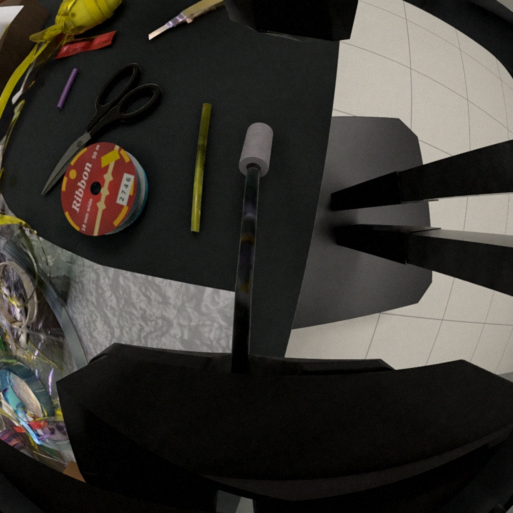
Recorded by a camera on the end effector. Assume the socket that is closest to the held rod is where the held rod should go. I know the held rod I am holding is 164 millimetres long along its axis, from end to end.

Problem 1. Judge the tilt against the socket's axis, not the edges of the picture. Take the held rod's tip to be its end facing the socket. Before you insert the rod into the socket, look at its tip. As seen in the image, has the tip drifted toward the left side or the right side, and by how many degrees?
The left side, 4 degrees
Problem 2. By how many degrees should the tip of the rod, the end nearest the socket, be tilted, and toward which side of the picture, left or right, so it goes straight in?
4° to the right
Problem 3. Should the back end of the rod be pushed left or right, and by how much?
Left, 4°
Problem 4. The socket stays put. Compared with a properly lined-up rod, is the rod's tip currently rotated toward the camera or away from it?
The tip is rotated 3° toward the camera.
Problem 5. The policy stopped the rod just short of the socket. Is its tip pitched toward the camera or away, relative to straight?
Its tip is pitched toward the camera.
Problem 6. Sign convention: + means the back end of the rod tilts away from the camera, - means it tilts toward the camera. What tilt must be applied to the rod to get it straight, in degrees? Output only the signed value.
-3
